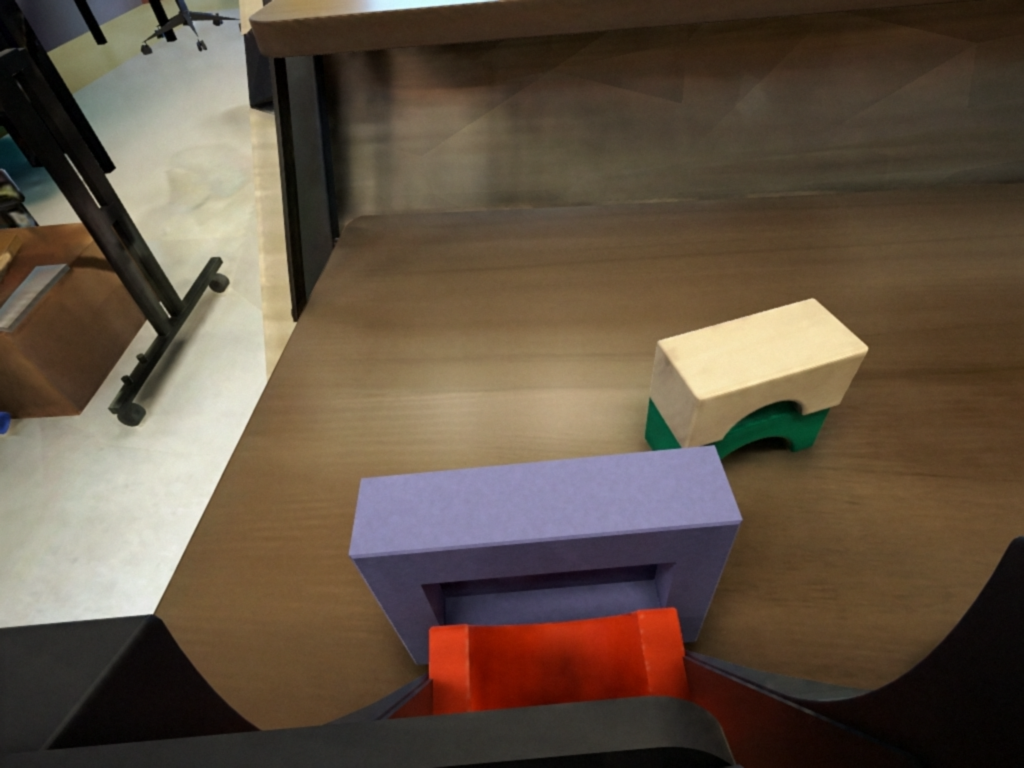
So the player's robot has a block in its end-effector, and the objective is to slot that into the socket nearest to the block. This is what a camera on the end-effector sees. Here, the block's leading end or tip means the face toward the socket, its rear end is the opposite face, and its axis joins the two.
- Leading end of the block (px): [551, 620]
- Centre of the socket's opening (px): [550, 601]
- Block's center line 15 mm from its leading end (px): [557, 685]
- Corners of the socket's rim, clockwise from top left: [420, 584], [676, 561], [663, 616], [444, 635]
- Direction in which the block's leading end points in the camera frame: [-0.06, -0.89, 0.46]
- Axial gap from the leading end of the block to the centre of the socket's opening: 6.0 mm
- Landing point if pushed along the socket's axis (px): [549, 598]
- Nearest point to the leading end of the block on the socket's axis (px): [552, 624]
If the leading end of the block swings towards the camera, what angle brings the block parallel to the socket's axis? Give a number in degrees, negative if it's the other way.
-17
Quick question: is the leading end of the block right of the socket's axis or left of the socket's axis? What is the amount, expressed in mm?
Left, 0.2 mm
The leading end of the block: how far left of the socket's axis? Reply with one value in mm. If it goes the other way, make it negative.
0.2
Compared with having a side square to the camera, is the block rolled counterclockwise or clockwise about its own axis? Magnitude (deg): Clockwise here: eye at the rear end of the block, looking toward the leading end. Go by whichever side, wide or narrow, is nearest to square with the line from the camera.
Clockwise, 1°
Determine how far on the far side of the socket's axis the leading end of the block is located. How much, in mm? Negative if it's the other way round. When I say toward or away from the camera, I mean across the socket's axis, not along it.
-2.1
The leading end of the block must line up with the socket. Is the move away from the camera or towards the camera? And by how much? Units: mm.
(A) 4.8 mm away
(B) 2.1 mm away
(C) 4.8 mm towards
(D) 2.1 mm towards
B
